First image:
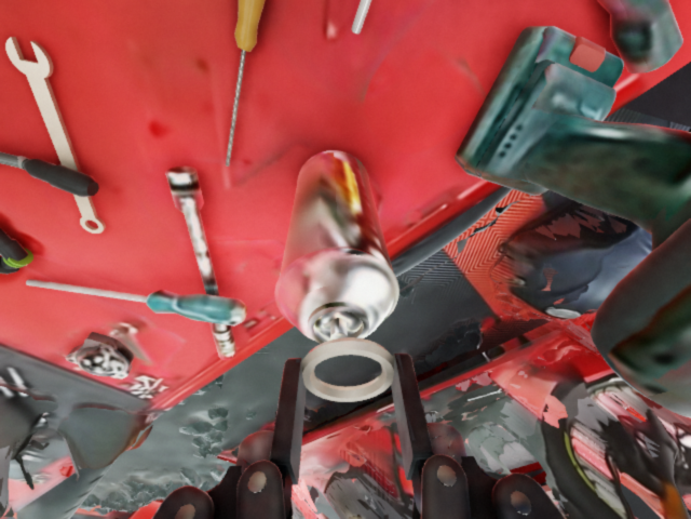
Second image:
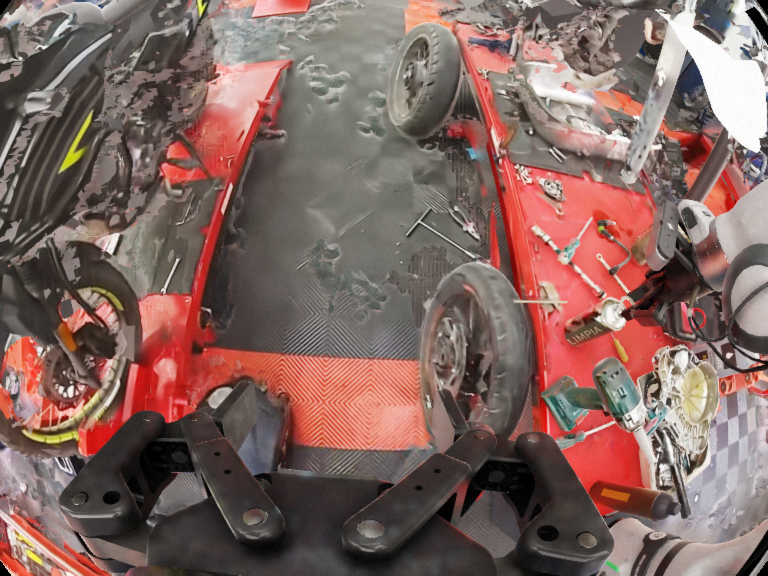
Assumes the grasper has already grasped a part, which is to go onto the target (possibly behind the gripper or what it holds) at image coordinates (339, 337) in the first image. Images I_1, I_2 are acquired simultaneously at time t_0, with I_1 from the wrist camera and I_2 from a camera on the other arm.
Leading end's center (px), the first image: (348, 366)
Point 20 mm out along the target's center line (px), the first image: (340, 377)
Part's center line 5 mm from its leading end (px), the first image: (348, 377)
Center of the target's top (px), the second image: (622, 308)
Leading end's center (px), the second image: (627, 307)
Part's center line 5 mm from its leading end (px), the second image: (628, 306)
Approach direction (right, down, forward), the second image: [-0.04, 0.37, 0.93]
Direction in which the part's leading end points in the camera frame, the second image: [-0.07, 0.36, 0.93]
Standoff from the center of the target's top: 14.6 mm
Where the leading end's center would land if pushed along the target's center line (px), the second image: (621, 310)
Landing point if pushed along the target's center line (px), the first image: (346, 338)
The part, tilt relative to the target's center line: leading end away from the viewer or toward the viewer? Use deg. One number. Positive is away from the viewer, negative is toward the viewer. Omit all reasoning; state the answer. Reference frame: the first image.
1
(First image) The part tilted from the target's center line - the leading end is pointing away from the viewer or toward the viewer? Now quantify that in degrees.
1° away
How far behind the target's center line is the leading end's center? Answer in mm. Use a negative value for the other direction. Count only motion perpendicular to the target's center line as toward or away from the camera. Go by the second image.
-3.3
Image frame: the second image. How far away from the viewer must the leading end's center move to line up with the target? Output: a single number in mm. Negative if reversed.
3.3
